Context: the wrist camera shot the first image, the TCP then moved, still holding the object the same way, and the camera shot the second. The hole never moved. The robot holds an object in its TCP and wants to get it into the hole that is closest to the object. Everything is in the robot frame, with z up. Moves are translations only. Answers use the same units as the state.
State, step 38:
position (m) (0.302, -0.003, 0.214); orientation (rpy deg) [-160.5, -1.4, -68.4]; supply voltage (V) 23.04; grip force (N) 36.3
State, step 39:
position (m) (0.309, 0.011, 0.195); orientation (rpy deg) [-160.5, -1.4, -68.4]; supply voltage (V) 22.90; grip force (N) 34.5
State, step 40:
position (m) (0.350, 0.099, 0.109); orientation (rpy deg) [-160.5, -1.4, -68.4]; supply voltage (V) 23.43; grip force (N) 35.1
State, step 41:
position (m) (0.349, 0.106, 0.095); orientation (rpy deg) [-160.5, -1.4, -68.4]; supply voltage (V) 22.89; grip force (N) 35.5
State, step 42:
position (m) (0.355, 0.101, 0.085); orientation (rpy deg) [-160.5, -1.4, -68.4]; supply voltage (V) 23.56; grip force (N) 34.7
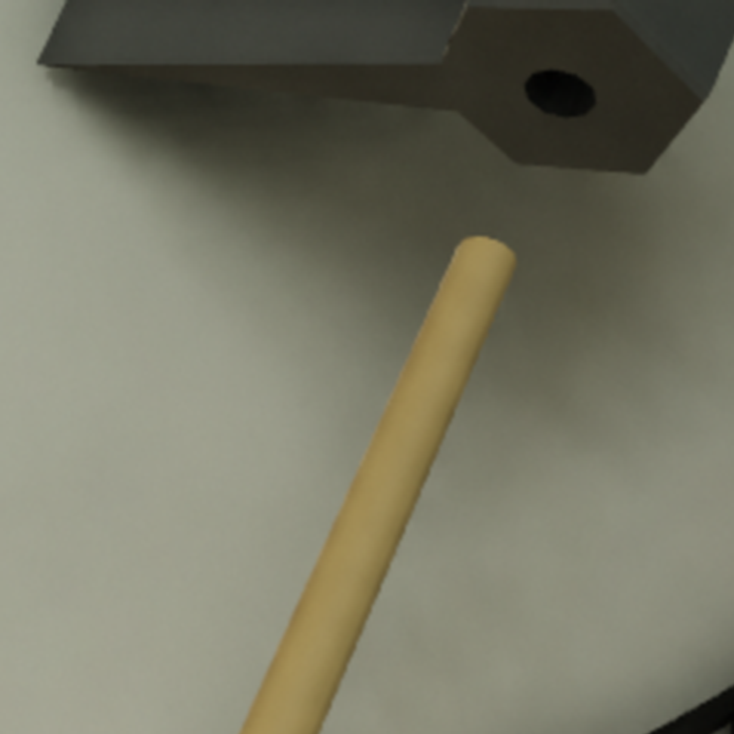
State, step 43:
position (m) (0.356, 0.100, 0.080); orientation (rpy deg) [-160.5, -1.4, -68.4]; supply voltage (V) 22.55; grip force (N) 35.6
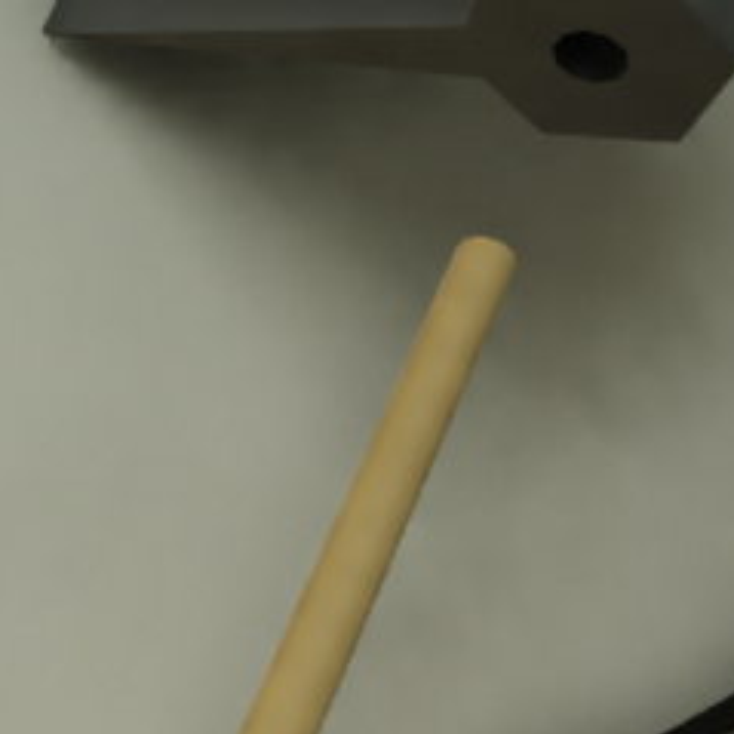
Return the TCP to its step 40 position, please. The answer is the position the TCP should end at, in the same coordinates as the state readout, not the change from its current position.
(0.350, 0.099, 0.109)
